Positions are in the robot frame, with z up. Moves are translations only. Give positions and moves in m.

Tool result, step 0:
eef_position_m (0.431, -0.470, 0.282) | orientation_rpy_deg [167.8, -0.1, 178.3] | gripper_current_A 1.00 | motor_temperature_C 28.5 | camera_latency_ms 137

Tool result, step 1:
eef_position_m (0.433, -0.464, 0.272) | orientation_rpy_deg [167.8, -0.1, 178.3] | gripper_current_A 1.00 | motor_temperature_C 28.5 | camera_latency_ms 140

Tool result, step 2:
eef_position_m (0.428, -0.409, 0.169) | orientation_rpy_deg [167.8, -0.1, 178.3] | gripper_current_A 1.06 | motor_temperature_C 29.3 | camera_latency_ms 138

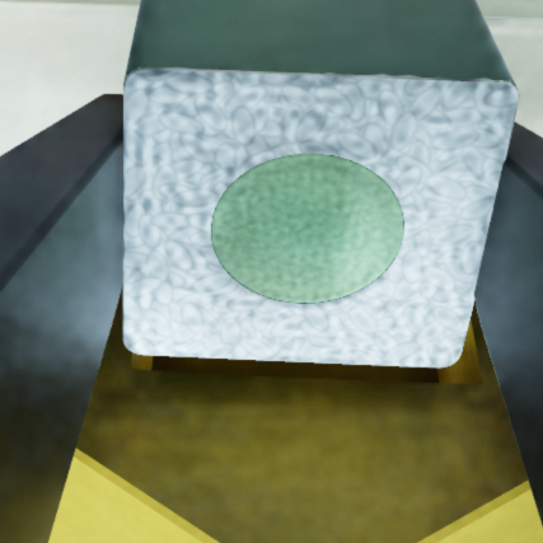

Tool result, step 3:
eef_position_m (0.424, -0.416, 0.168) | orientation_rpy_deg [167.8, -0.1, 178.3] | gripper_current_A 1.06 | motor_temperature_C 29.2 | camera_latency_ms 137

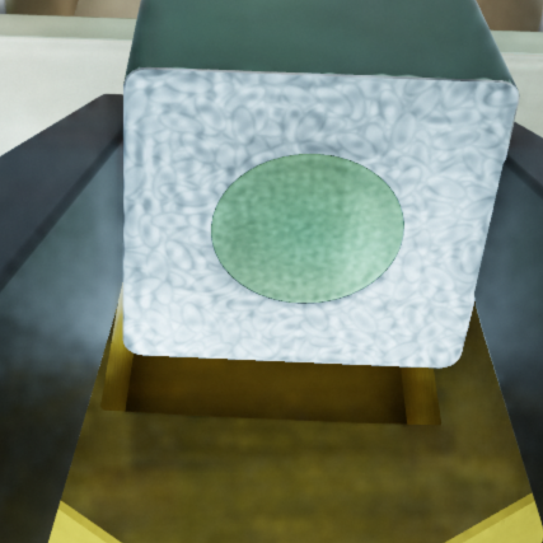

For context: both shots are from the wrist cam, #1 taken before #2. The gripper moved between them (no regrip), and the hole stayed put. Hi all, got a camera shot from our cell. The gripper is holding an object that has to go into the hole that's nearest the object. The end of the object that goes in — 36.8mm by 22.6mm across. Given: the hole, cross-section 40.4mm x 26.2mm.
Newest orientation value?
[167.8, -0.1, 178.3]
